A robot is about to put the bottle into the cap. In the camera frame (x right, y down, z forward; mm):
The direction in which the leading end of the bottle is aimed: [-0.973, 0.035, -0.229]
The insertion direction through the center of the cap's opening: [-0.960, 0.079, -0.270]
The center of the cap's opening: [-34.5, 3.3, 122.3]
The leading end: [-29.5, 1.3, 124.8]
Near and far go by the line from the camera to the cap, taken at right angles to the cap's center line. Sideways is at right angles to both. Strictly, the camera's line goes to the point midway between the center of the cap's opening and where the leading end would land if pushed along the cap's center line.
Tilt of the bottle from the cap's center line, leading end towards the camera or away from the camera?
Away
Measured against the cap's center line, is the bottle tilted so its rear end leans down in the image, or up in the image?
Down
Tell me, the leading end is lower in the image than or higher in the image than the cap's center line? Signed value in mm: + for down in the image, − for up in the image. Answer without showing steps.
-1.6
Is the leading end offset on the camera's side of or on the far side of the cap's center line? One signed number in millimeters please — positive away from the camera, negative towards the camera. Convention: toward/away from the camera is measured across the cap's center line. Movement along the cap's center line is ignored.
+1.0
